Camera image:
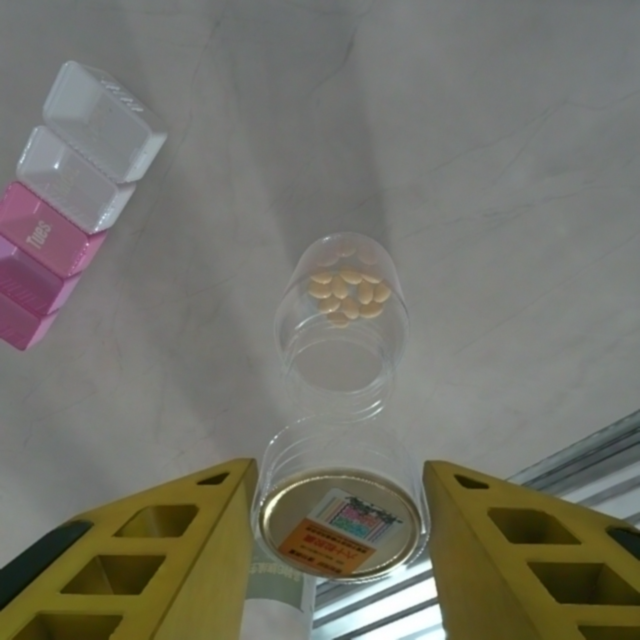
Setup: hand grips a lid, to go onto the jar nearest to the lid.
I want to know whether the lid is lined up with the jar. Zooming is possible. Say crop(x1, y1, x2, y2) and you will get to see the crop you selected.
crop(200, 260, 530, 590)
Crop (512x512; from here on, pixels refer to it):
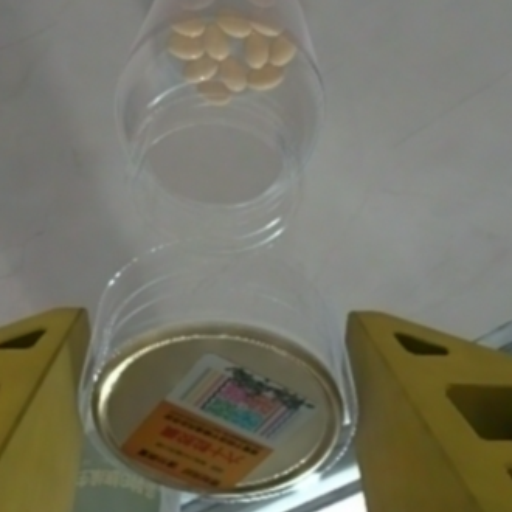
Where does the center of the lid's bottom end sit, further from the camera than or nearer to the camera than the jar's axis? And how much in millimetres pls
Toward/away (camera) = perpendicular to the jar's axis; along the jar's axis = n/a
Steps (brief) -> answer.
Leading end at (217, 333), jar at (211, 193)
Gap along the axis ≈ 22.7 mm
Pushed straight on, it lands at (222, 241)
Its miss has a component of 46.1 px further from the camera
Scale that way ≈ 4.25 px/mm
Offset = 46.1 / 4.25 = 10.8 mm
Final answer: 10.8 mm further
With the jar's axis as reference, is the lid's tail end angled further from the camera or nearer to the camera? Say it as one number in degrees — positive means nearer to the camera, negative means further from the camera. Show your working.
If it were straight, the lid would be seen about 47° from end-on
It's seen about 47° from end-on
Its tail end leans 47 - 47 = 0°
Final answer: 0
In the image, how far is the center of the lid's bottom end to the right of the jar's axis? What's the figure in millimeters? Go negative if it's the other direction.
2.7
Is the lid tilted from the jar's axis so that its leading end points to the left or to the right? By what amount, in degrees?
2° left
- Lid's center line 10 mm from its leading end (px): (216, 387)
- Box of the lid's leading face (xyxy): [97, 236, 340, 414]
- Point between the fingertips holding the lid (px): (215, 332)
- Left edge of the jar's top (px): (123, 186)
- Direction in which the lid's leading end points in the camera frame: [0.06, -0.43, 0.90]
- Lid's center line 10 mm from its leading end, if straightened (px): (214, 387)
